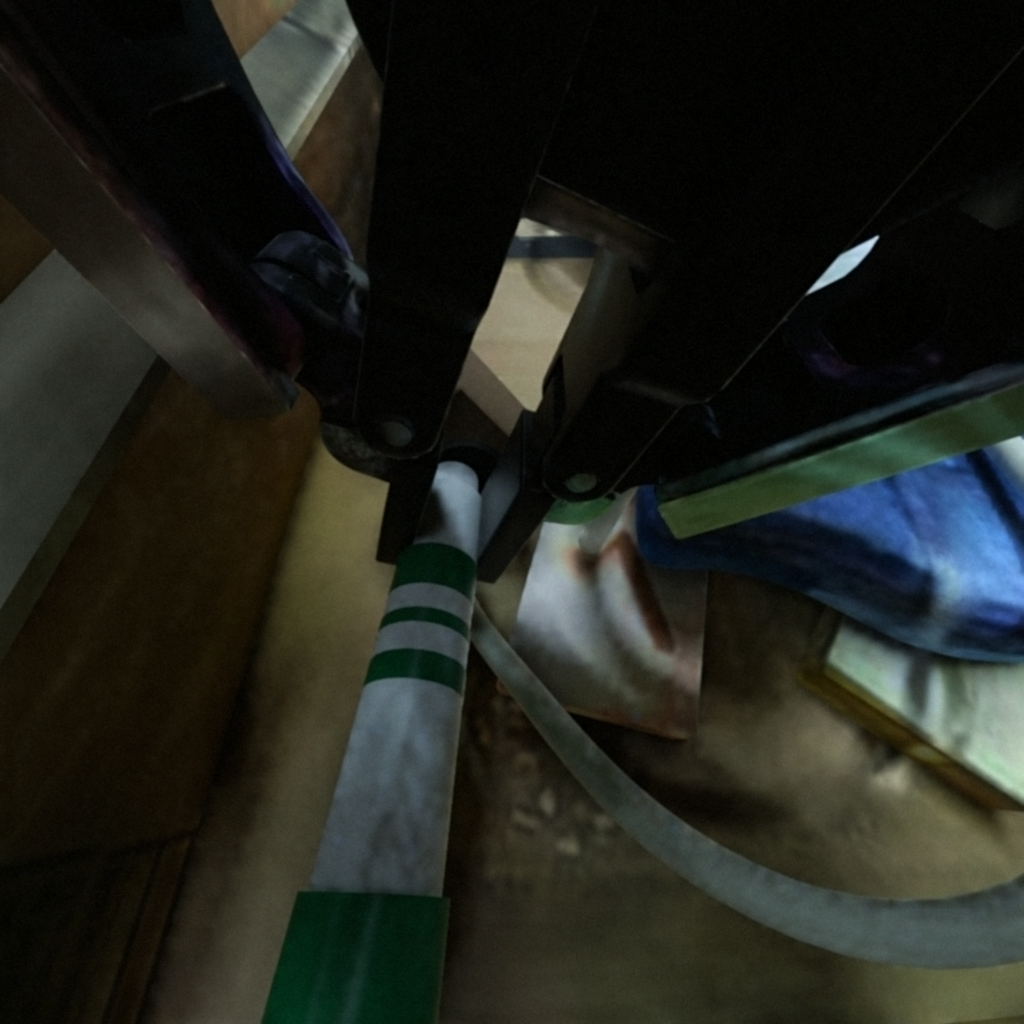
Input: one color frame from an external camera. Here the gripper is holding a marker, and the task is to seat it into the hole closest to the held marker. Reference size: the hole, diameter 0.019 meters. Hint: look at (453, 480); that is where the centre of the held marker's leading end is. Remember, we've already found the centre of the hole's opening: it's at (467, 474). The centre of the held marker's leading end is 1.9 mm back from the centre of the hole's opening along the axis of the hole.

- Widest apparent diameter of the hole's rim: 71 px
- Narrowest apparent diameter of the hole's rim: 54 px
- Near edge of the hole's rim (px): (471, 446)
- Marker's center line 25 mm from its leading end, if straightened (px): (442, 553)
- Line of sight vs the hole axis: 41 deg
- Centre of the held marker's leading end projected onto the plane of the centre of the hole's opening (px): (454, 475)
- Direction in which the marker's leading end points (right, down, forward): [0.03, -0.72, 0.70]

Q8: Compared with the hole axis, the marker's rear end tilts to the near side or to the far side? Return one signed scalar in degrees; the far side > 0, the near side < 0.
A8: 0

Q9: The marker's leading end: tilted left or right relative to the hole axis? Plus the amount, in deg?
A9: 1 deg right

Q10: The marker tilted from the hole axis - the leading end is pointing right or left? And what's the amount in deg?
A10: 1 deg right
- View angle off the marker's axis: 42 deg

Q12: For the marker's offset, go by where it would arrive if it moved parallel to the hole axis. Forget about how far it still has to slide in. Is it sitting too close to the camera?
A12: No

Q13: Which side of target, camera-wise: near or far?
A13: Far.
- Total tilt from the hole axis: 1 deg
